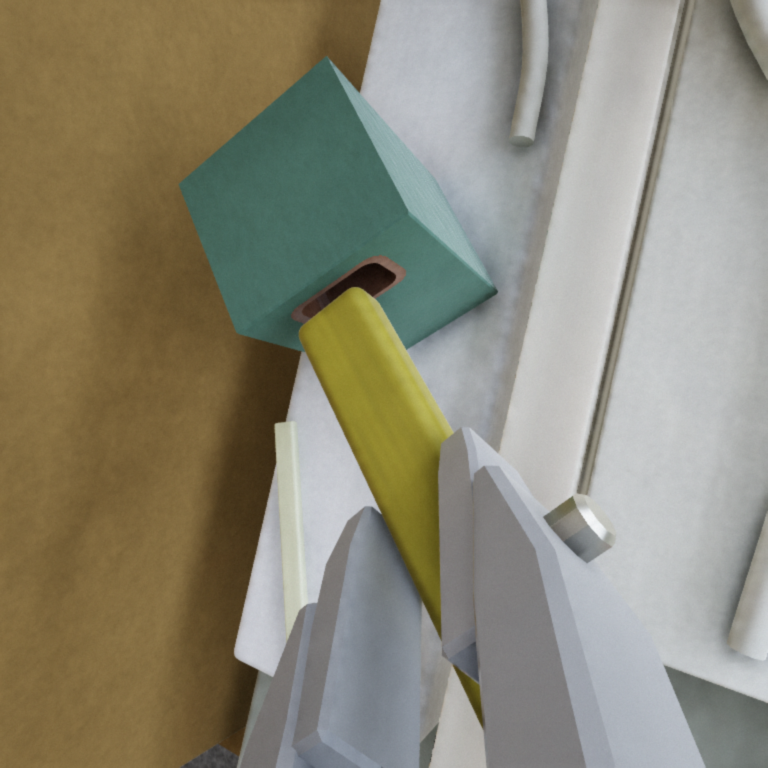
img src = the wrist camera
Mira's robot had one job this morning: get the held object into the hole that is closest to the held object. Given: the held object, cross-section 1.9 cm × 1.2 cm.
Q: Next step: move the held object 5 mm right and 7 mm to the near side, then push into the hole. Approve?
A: Not yet. That move goes the wrong way. Swing the held object's back end 3° left and 11° to the far side, pivoting on its leading end. Twist it 2° counterclockwise, as seen from its back end. Shift the held object 5 mm right and 7 mm to the far side. Then slide it straight in.

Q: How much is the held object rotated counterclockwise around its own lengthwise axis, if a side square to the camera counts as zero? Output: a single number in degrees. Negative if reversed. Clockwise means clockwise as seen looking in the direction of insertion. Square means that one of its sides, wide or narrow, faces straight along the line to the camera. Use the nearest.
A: 18

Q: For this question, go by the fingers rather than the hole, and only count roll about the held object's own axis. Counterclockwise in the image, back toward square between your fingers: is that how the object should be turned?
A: Yes

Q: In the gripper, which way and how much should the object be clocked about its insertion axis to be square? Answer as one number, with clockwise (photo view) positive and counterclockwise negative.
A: -8°

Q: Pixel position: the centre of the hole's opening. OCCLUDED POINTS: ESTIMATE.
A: (349, 294)

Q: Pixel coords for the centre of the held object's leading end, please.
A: (335, 313)

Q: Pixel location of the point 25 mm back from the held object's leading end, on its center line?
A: (379, 397)

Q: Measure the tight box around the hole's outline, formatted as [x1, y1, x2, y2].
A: [295, 259, 401, 325]

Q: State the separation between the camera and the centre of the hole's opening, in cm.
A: 15.1 cm

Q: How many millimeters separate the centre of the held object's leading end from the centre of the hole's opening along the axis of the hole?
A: 6 mm

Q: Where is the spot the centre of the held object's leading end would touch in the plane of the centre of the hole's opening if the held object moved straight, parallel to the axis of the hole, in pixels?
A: (325, 291)

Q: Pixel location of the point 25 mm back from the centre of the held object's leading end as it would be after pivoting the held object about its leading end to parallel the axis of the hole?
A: (378, 407)
